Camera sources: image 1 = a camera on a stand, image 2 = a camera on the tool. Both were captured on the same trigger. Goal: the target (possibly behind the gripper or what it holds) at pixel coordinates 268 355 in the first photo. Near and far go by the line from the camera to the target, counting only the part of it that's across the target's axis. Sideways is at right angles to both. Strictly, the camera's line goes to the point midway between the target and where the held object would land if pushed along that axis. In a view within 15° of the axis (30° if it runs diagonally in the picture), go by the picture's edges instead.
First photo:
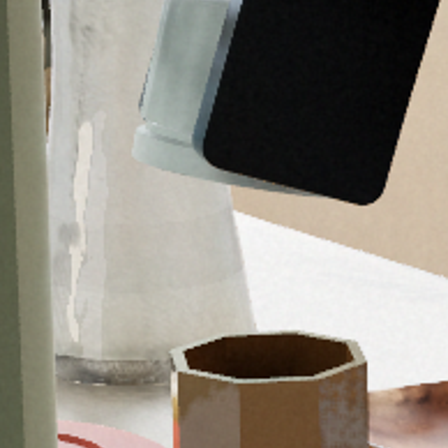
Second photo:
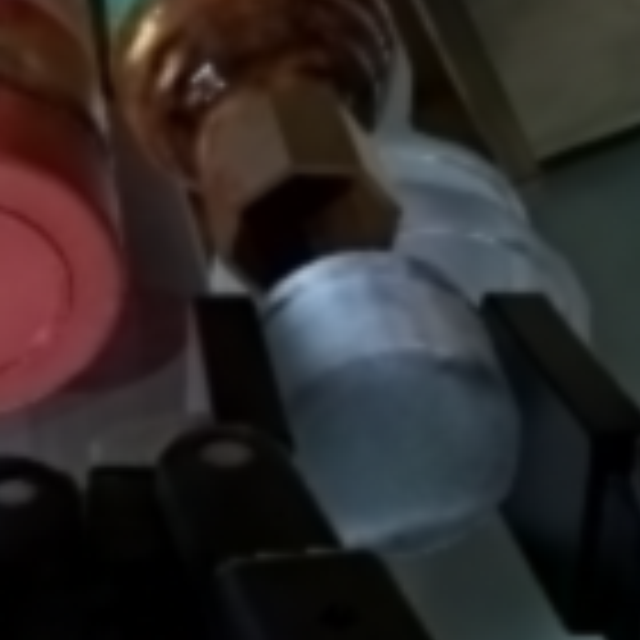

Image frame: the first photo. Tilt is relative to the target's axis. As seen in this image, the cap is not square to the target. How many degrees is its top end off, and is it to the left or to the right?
10 degrees, to the right
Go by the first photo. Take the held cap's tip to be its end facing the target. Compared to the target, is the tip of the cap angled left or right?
Left.
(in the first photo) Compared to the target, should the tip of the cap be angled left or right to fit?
Right.
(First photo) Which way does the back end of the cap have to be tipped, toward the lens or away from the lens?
Toward the lens
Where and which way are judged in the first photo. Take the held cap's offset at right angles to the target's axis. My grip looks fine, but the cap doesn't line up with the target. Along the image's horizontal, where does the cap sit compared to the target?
To the left of it.
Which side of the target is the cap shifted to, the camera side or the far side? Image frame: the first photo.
The camera side, 1.8 mm.
